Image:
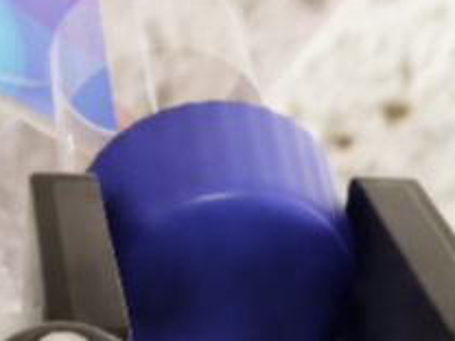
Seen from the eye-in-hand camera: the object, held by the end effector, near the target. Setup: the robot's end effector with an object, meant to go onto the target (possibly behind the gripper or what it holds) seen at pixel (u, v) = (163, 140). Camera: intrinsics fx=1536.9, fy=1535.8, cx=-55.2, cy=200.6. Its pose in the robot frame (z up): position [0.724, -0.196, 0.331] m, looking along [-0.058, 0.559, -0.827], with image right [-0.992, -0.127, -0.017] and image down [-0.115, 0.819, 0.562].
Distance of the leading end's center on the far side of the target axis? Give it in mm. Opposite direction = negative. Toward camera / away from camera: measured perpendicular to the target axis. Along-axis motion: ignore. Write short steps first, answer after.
Leading end at [205, 211], target at [163, 140]
Gap along the axis ≈ 10.4 mm
Pushed straight on, it lands at [195, 163]
Its miss has a component of 28.9 px away from the camera
Scale that way ≈ 6.82 px/mm
Offset = 28.9 / 6.82 = 4.2 mm
So: 4.2
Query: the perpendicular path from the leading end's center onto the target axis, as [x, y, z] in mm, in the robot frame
[4.6, -2.7, 0.0]
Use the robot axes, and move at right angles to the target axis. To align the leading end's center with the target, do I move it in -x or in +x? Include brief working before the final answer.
Move right ≈ -3.2 mm, along [-0.93, -0.37, 0.00]
Move away from the camera ≈ -4.2 mm, along [-0.37, 0.93, 0.00]
x: -3.2 × -0.93 + -4.2 × -0.37 = 4.5 mm
So: +x
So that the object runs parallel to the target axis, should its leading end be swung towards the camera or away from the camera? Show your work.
Leading end at [205, 211]
10 mm back along its center line: [216, 263]
If it were straight, that would be at [216, 261]
The difference has a component of 2.0 px away from the camera
At about 7.08 px/mm, that's 2.0 / 7.08 = 0.3 mm
Its rear end leans asin(0.3 / 10) = 2° that way, so its leading end points towards the camera
So: away
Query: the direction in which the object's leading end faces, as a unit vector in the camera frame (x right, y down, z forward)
[0.01, -0.59, 0.81]
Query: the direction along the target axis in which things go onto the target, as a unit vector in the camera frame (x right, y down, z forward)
[0.02, -0.56, 0.83]
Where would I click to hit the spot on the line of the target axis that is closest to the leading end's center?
[172, 187]
